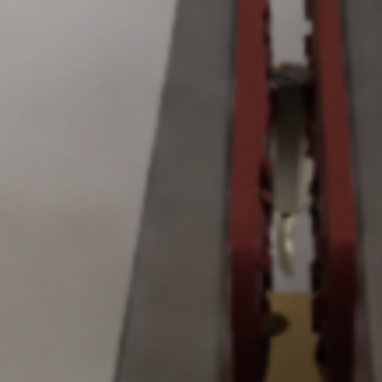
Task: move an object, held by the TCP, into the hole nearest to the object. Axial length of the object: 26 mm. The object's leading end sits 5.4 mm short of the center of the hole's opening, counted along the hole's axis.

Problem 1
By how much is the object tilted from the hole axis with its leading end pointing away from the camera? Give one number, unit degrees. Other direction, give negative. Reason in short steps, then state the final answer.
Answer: If it were straight, the object would be seen about 62° from end-on
It's seen about 48° from end-on
Its back end leans 62 - 48 = 14° nearer to the camera, so its leading end points further from the camera
Answer: +14
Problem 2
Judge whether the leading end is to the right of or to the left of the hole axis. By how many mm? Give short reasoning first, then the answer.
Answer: Leading end at (284, 269), hole at (265, 324)
Gap along the axis ≈ 5.4 mm
Pushed straight in, it lands at (286, 313)
Its miss has a component of 21.7 px to the right
Scale that way ≈ 9.17 px/mm
Offset = 21.7 / 9.17 = 2.4 mm
Answer: 2.4 mm right
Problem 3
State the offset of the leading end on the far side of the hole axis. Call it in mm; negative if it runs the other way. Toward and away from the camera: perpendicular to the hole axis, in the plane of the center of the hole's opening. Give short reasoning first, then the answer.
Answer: Leading end at (284, 269), hole at (265, 324)
Gap along the axis ≈ 5.4 mm
Pushed straight in, it lands at (286, 313)
Its miss has a component of 9.9 px further from the camera
Scale that way ≈ 4.73 px/mm
Offset = 9.9 / 4.73 = 2.1 mm
Answer: +2.1
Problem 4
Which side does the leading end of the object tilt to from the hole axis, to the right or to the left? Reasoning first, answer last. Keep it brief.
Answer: Leading end at (284, 269)
20 mm back along its center line: (287, 119)
If it were straight, that would be at (274, 97)
The difference has a component of 11.9 px to the right
At about 9.73 px/mm, that's 11.9 / 9.73 = 1.2 mm
Its back end leans asin(1.2 / 20) = 3° that way, so its leading end points to the left
Answer: Left
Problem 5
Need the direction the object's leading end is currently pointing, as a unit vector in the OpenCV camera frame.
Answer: [-0.01, 0.86, 0.51]
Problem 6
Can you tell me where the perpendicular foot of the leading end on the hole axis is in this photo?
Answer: (262, 280)
